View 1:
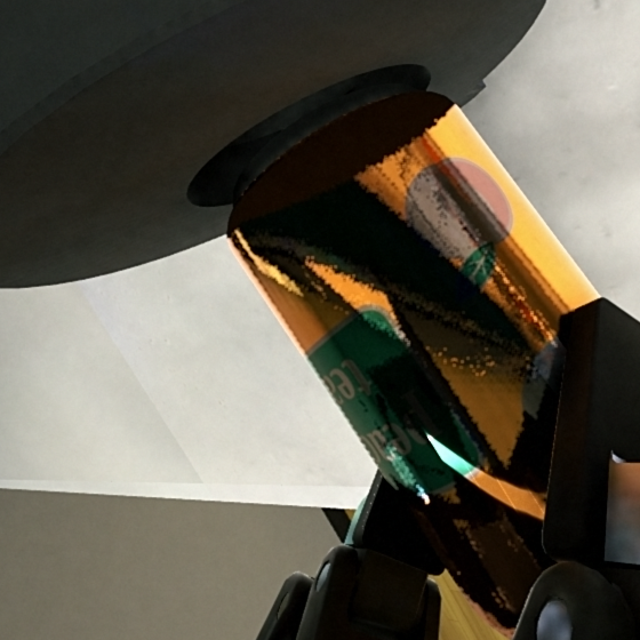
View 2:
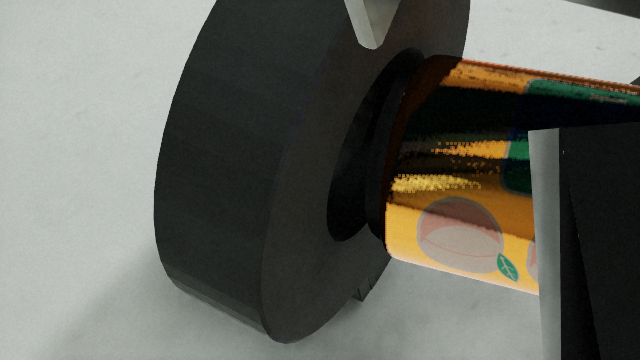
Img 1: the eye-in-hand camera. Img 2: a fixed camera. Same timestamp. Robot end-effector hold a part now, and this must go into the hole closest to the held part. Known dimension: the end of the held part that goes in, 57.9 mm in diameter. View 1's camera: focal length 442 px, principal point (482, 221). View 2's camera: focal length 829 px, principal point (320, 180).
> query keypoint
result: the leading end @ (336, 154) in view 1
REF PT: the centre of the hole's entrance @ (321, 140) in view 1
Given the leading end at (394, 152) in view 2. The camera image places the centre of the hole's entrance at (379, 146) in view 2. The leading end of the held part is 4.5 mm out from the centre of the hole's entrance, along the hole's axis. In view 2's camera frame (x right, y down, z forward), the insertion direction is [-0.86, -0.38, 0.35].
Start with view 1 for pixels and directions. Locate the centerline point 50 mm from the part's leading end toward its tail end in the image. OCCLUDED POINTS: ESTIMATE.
(463, 333)
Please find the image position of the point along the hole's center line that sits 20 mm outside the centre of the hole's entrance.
(368, 214)
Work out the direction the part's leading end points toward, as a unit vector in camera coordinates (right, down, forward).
[-0.59, -0.80, 0.08]
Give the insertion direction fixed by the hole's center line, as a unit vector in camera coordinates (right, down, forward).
[-0.52, -0.85, -0.08]
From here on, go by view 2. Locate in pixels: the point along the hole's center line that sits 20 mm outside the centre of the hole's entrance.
(444, 173)
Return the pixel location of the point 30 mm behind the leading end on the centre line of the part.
(500, 174)
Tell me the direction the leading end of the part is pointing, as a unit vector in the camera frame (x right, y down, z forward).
[-0.91, -0.21, 0.35]
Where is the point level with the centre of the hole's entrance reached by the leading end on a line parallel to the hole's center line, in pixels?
(380, 146)
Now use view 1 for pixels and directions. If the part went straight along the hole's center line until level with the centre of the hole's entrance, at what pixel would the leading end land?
(325, 138)
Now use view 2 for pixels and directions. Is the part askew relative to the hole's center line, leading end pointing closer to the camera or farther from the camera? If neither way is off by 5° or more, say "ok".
ok
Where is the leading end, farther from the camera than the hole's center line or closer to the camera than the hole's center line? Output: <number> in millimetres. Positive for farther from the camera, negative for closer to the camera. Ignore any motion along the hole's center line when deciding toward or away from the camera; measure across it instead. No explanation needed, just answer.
+1.1
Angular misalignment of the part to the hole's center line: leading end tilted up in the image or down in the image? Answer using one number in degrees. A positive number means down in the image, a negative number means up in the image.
+10
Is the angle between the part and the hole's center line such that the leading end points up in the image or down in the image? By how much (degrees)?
down, 10°
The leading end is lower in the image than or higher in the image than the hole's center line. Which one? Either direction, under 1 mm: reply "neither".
neither
